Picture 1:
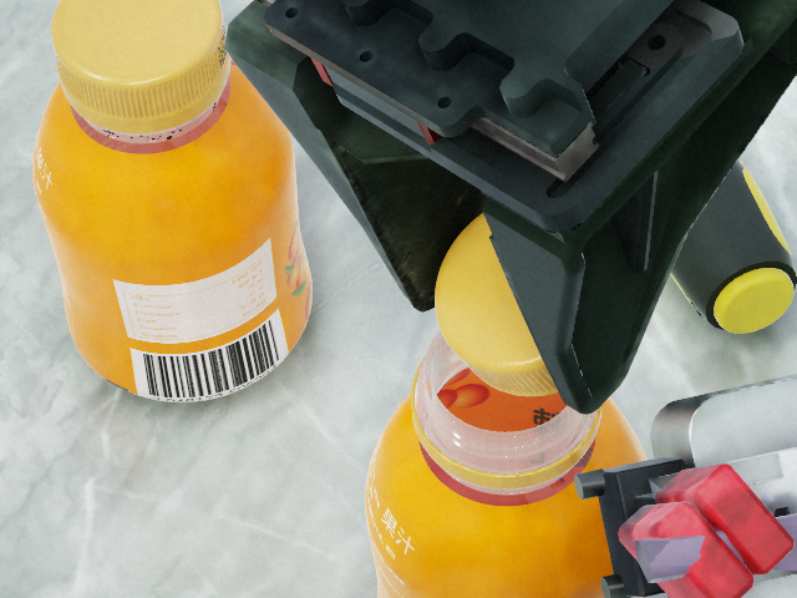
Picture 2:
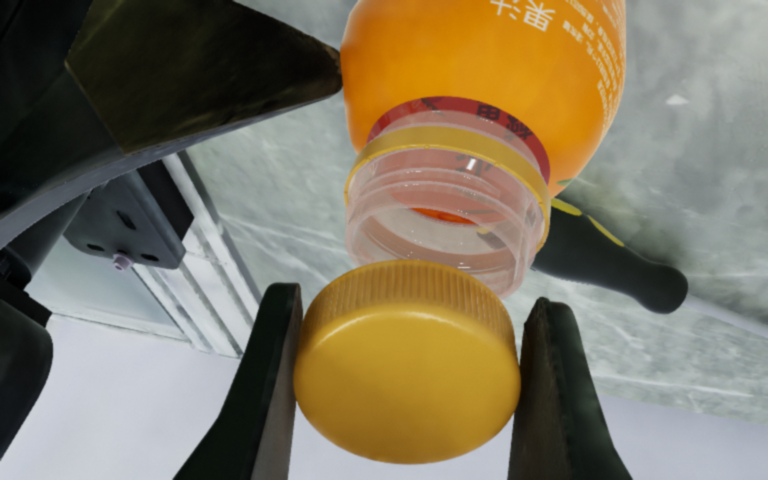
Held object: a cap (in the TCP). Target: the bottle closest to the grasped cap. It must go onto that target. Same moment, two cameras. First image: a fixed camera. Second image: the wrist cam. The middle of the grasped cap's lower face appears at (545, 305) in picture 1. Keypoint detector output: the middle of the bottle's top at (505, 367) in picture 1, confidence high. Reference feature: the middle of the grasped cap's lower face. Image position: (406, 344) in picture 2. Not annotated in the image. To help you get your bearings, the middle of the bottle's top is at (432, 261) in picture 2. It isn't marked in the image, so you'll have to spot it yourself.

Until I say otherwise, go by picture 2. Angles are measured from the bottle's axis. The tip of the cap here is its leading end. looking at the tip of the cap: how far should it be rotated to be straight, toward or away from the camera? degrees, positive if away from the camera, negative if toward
-23°
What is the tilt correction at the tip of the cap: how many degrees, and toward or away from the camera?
23° toward the camera
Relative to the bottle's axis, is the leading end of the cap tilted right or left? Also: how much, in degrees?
left, 9°
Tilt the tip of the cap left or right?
Right
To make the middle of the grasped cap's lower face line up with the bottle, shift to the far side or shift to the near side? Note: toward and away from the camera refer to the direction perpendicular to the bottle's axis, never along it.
near side
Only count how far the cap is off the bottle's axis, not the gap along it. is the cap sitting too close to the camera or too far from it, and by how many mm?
too far from the camera, 11 mm
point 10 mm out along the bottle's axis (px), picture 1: (505, 340)
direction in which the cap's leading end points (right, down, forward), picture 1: [0.43, 0.40, 0.81]
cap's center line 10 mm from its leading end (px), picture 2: (406, 384)
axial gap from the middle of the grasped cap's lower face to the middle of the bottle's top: 13 mm
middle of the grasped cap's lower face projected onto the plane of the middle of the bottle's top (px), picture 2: (421, 288)
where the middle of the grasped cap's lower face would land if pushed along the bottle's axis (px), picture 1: (545, 340)
